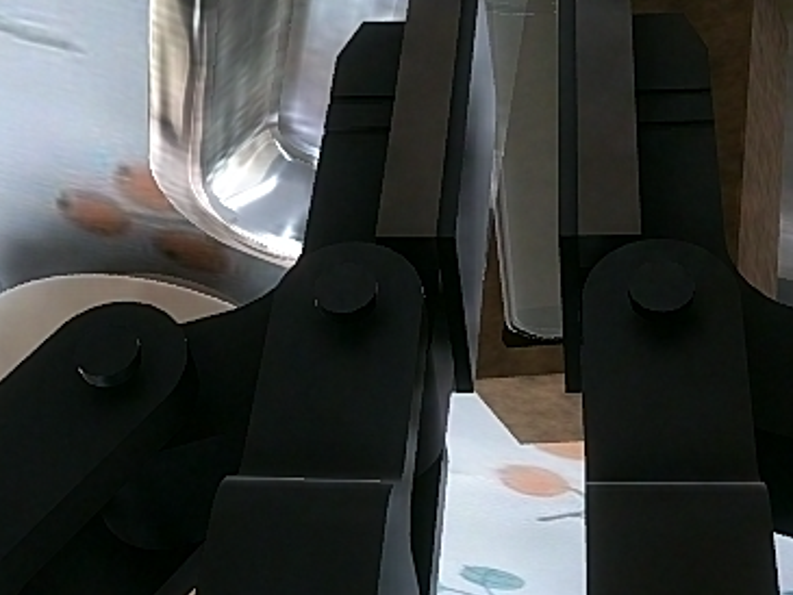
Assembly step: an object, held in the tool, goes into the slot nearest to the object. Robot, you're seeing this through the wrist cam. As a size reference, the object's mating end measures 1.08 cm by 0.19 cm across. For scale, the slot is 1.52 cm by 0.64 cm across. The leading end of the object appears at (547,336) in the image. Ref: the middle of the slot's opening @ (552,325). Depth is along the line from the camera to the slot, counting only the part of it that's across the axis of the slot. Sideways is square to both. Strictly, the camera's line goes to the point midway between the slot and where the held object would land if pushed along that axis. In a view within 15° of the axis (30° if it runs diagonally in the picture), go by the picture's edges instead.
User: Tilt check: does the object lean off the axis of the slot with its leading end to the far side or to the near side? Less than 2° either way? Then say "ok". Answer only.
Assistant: Far side
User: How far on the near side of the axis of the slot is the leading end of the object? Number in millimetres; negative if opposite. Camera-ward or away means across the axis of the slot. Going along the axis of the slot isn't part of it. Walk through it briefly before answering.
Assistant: Leading end at (547,336), slot at (552,325)
Gap along the axis ≈ 2.7 mm
Pushed straight in, it lands at (554,345)
Its miss has a component of 17.7 px to the near side
Scale that way ≈ 5.75 px/mm
Offset = 17.7 / 5.75 = 3.1 mm
Answer: 3.1
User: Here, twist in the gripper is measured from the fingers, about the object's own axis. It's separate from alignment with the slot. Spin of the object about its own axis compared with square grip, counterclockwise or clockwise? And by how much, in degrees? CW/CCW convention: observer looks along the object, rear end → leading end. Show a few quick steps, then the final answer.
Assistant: Across its leading end, its midline runs from (518,335) to (575,337)
Square in the fingers, that would run from (518,336) to (575,336)
So it's rolled about 2° clockwise
Answer: 2° clockwise
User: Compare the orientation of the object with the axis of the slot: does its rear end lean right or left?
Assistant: Right
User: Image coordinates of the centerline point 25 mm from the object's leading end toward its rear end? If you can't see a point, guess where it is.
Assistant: (540,245)
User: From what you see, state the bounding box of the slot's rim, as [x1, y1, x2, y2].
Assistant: [500, 301, 606, 348]
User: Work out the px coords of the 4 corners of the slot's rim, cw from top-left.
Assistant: (505,309), (606,301), (601,340), (500,348)
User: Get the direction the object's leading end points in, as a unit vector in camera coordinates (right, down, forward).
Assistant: [0.11, 0.50, 0.86]
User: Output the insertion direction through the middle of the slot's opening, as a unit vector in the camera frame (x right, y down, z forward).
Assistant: [0.43, 0.52, 0.74]
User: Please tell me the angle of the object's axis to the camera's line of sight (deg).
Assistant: 27
